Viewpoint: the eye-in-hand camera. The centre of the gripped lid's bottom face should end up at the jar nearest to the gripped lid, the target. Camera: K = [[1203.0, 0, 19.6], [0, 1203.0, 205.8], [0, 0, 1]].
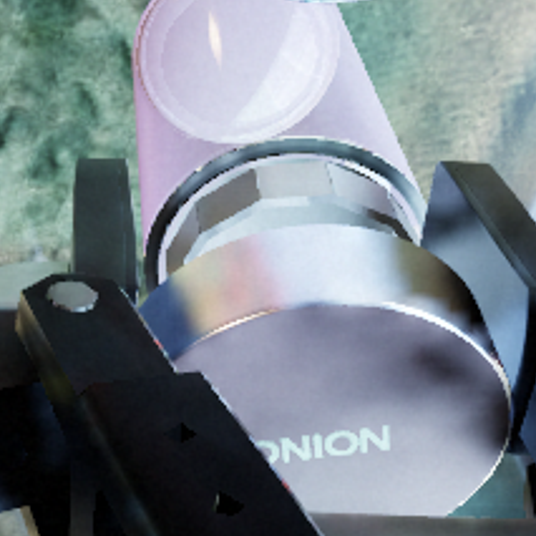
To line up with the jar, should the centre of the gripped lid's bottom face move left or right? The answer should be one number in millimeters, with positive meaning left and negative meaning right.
-1.7

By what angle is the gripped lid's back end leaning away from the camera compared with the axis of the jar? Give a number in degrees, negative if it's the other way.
6

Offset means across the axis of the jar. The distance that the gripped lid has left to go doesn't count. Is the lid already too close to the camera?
Yes

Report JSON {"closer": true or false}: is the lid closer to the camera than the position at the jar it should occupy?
{"closer": true}

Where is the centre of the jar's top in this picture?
(298,306)

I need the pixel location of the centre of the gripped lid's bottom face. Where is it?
(298,364)

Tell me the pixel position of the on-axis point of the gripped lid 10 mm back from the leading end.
(312,426)

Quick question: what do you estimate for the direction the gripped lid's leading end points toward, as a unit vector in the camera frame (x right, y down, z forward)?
[0.02, -0.61, 0.79]

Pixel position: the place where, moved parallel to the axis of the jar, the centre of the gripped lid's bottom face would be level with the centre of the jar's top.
(272,249)

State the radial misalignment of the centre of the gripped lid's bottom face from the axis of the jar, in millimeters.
10.7
